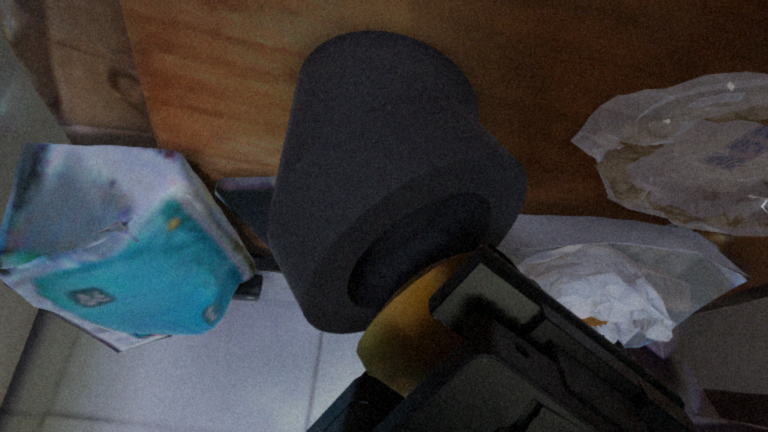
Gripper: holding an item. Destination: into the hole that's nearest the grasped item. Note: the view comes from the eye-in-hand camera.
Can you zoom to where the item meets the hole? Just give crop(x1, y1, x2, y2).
crop(210, 92, 550, 432)
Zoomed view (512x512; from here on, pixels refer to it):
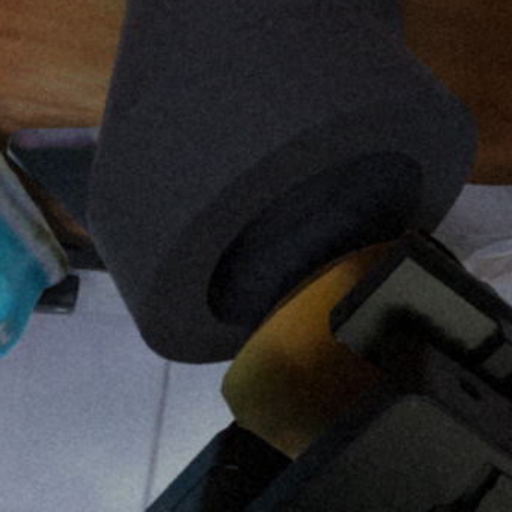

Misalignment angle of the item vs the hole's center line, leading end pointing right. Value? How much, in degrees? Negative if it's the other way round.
-6.2

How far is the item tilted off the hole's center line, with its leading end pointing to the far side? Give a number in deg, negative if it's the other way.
-3.7

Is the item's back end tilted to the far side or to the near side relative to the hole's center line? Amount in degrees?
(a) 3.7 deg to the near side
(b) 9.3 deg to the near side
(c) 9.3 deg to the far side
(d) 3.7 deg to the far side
d

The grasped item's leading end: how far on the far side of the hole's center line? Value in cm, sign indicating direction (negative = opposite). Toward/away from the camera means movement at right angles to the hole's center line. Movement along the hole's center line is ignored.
+0.85

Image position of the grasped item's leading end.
(311,312)

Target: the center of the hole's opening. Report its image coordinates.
(319,245)

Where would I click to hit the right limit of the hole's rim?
(424,172)

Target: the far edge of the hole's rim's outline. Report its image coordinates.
(345,286)

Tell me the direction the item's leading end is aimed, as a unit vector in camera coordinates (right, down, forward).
[-0.60, -0.66, 0.46]

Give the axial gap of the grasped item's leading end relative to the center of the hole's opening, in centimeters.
1.05

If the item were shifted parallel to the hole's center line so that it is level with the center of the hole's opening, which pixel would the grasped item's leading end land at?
(290,282)

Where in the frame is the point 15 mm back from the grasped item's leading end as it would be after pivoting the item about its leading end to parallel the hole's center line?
(342,358)
